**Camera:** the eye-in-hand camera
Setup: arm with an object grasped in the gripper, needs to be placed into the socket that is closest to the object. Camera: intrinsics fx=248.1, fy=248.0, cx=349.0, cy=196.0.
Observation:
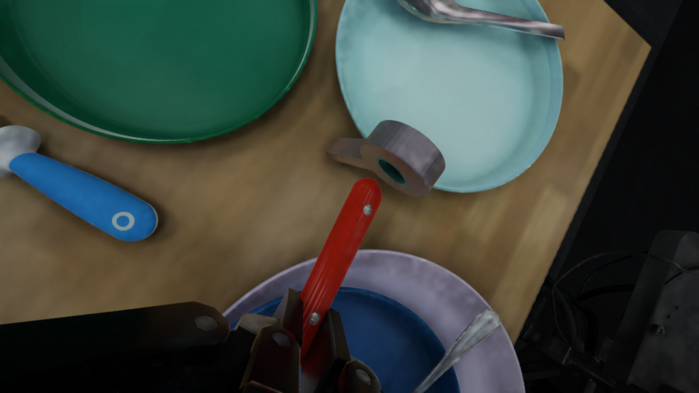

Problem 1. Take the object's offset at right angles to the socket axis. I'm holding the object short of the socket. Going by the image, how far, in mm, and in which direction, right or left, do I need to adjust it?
4.5 mm, right
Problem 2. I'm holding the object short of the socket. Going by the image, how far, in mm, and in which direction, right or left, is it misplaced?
4.5 mm, left
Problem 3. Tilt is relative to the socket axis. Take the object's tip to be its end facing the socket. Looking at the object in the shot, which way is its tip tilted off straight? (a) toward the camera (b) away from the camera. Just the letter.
b
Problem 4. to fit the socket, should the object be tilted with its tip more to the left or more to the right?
right
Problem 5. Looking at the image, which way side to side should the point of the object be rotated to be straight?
Right
